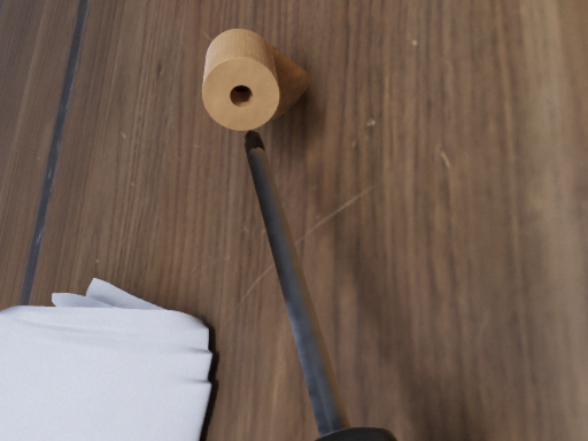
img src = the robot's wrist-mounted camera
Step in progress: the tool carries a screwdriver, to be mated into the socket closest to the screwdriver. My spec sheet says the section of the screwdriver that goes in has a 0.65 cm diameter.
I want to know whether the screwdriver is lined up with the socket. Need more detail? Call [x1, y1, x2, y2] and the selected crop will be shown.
[200, 60, 320, 180]
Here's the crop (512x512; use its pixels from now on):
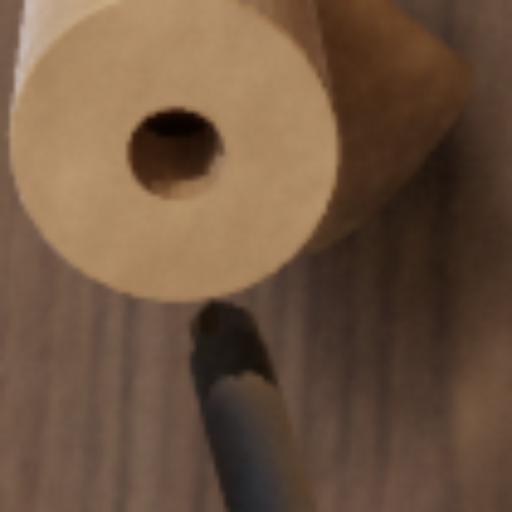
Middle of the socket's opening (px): [176, 155]
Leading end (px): [215, 311]
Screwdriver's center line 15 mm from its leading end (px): [246, 420]
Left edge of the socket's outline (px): [127, 156]
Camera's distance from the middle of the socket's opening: 17.6 cm
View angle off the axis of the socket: 24°
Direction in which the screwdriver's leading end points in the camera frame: [-0.22, -0.70, 0.68]
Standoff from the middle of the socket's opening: 10.0 mm
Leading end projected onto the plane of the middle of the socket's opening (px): [211, 256]
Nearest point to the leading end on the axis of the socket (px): [178, 206]

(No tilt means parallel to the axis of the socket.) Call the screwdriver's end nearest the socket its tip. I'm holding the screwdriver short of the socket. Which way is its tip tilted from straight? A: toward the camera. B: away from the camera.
A

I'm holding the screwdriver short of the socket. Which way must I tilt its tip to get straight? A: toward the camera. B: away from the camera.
B

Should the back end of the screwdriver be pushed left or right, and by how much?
Left, 7°

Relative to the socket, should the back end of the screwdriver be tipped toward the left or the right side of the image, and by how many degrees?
Toward the left side, 7 degrees

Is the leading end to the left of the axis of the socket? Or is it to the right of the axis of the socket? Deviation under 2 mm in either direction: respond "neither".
Right

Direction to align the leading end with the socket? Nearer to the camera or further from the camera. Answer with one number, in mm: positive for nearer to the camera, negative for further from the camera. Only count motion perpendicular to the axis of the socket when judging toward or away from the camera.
9.4

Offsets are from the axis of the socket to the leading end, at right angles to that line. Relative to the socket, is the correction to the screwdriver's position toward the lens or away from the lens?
Toward the lens
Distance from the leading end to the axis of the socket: 9.7 mm
